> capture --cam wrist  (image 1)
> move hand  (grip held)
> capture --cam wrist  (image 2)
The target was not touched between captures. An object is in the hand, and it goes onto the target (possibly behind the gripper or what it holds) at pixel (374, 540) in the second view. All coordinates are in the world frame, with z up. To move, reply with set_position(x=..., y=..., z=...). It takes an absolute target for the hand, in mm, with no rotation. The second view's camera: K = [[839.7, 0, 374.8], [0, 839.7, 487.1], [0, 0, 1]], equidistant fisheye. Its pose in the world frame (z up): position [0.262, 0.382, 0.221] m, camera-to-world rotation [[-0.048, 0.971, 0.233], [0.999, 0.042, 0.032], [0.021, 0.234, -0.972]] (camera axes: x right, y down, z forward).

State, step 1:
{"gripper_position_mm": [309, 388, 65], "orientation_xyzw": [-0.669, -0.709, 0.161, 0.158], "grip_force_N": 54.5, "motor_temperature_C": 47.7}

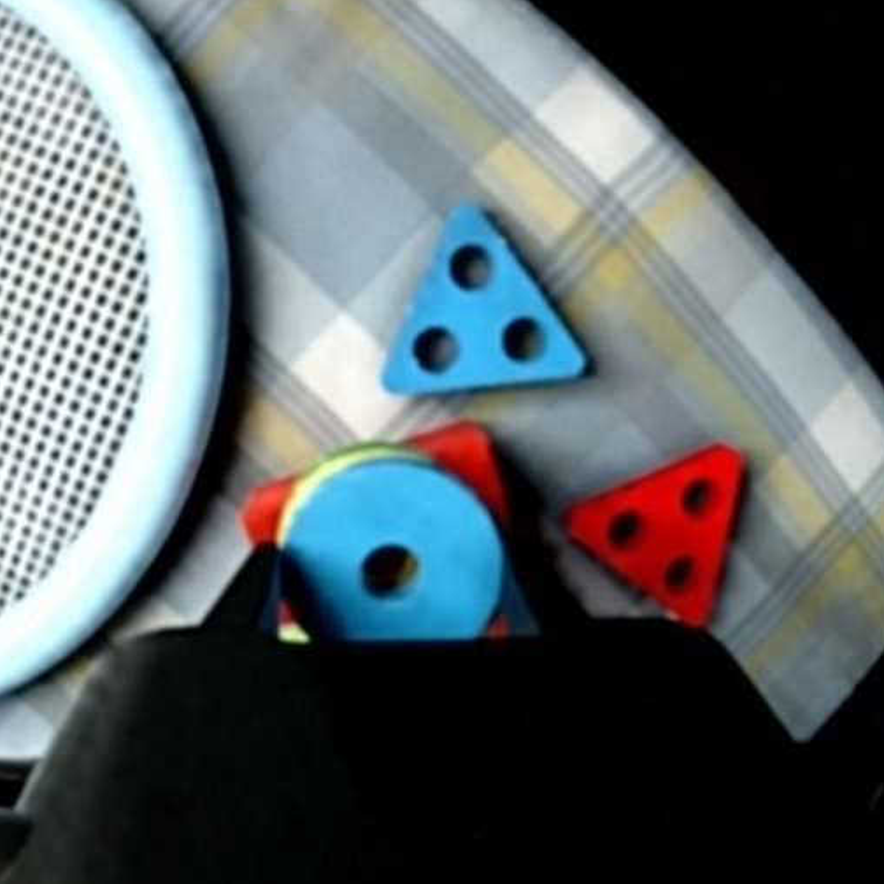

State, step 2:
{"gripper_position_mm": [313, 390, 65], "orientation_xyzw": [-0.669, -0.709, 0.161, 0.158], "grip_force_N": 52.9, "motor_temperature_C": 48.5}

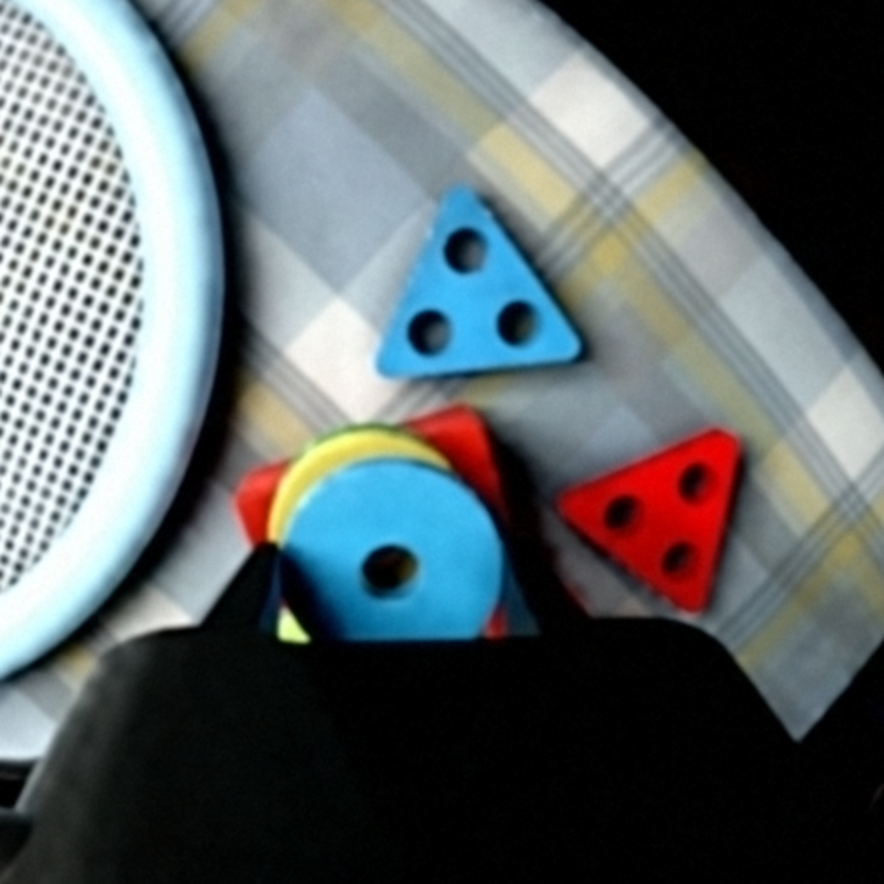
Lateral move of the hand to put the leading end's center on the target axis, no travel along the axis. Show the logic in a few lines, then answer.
Now at [313, 390, 65]
Move by [-2, -3, 0]
x: 313 - 2 = 311
y: 390 - 3 = 387
z: 65 + 0 = 65
Answer: set_position(x=311, y=387, z=65)

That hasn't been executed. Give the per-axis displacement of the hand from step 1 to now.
[4, 2, 0]

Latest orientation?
[-0.669, -0.709, 0.161, 0.158]
